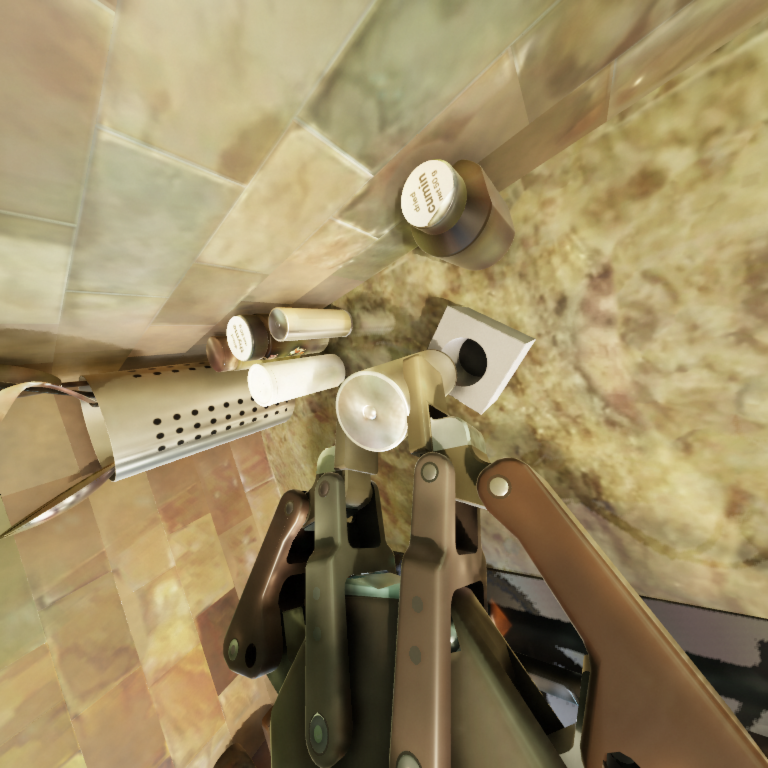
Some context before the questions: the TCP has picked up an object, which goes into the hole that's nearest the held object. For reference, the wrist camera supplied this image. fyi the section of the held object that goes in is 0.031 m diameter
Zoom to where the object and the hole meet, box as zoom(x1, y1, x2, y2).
zoom(250, 250, 520, 520)
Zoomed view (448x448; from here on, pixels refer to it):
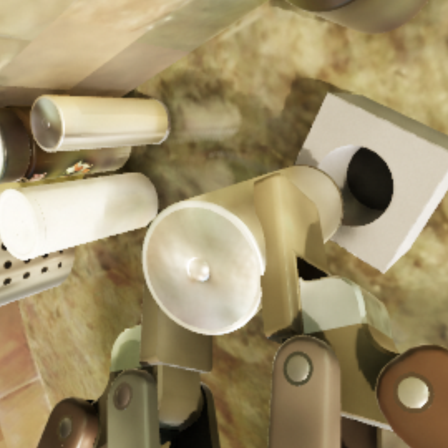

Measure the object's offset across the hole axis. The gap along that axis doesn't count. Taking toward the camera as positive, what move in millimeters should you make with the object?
10.4 mm

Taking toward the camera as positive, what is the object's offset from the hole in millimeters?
-10.4 mm

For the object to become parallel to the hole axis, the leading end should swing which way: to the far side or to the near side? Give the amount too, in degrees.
8.3 degrees to the near side

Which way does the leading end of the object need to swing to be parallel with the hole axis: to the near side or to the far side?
near side

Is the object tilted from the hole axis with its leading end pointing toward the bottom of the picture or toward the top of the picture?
up

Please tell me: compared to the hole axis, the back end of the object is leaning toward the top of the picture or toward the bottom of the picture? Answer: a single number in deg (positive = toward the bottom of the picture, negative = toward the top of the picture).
+3.3
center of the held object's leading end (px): [301, 206]
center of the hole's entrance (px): [351, 186]
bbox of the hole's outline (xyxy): [313, 145, 393, 226]
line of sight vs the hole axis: 20.8 degrees
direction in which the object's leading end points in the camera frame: [0.44, -0.20, 0.88]
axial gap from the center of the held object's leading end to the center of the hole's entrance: 26.1 mm
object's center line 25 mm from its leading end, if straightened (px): [268, 219]
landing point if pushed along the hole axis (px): [329, 196]
